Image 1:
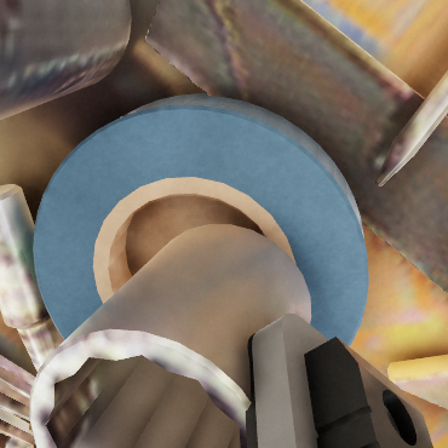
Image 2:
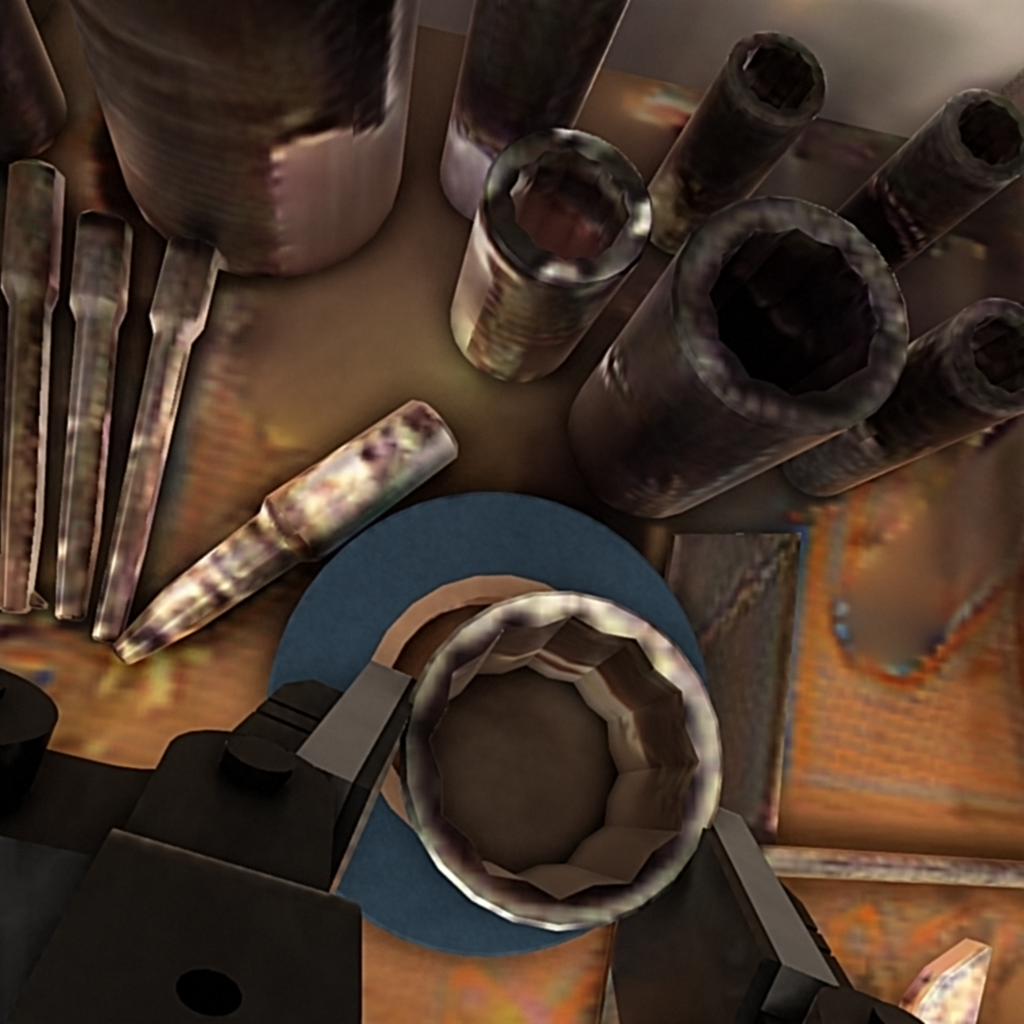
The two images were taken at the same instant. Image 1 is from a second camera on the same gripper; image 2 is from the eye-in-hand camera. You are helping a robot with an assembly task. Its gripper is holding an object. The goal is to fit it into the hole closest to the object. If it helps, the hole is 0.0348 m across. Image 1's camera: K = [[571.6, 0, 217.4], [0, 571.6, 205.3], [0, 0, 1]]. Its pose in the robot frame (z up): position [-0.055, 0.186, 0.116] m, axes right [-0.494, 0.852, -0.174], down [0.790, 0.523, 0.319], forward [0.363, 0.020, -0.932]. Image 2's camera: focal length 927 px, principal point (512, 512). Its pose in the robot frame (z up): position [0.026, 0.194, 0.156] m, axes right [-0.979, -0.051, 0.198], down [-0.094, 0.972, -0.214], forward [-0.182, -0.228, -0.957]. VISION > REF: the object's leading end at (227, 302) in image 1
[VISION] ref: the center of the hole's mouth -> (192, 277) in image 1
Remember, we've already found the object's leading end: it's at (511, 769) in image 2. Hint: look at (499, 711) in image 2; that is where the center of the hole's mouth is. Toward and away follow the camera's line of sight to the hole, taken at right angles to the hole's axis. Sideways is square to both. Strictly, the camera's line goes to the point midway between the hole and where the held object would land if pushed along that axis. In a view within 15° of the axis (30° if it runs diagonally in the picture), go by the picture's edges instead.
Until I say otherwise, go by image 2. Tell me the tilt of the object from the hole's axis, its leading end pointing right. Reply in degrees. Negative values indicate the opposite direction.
3.3
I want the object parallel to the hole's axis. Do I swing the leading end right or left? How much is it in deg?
3.3° left
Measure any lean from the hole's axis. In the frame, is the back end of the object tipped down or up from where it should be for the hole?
up
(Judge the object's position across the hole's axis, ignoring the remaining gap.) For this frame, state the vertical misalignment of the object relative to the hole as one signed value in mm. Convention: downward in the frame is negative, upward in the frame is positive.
-8.1 mm
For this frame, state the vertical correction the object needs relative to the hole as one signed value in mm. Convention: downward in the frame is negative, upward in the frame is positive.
+8.1 mm
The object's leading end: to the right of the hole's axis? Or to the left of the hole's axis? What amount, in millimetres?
1.0 mm right
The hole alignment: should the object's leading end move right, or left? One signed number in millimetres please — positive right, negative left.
-1.0
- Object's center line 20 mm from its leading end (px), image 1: (194, 360)
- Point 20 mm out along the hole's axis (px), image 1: (166, 329)
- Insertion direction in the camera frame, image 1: [0.17, -0.32, 0.93]
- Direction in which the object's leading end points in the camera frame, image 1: [0.28, -0.32, 0.91]
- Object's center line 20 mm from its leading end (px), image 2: (534, 761)
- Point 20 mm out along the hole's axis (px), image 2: (528, 710)
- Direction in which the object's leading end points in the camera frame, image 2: [-0.14, 0.31, 0.94]
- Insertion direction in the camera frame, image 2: [-0.20, 0.21, 0.96]
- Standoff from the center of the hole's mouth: 3.8 mm
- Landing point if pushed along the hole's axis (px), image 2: (506, 768)
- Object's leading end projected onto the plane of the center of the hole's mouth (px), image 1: (230, 293)
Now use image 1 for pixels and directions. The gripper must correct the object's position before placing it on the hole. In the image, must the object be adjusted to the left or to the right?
To the left
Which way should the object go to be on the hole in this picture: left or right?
left
